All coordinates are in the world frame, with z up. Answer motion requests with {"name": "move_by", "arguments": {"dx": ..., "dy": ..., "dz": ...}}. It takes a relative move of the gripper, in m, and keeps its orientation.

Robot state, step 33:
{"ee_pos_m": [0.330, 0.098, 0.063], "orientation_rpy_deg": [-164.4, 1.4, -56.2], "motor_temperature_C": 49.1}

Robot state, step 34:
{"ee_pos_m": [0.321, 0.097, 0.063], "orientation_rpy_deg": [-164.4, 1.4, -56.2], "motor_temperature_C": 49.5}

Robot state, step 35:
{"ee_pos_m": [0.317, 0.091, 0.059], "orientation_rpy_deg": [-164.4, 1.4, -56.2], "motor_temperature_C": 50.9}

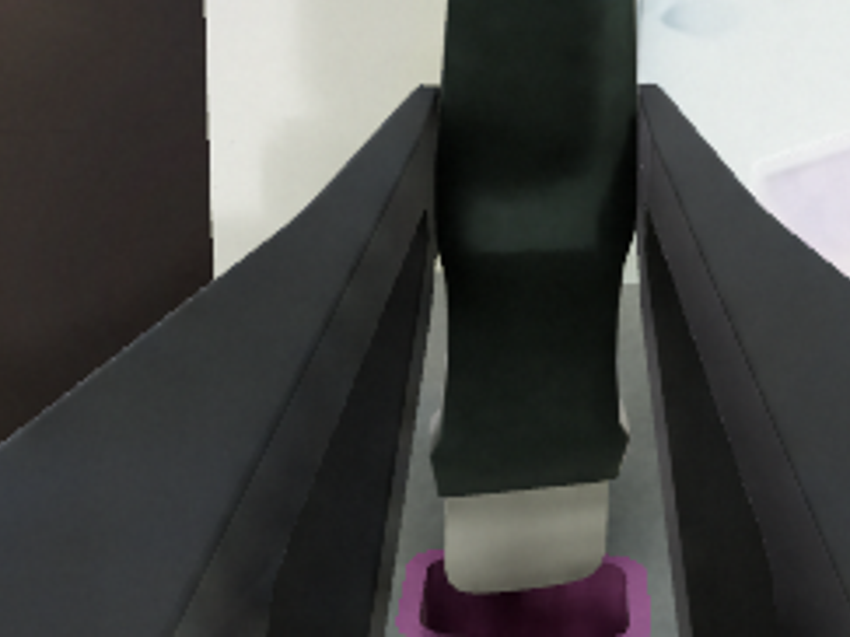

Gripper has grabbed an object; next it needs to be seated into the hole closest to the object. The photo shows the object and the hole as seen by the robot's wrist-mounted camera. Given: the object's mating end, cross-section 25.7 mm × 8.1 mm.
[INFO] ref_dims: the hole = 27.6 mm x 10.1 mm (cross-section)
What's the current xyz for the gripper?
[0.317, 0.091, 0.059]
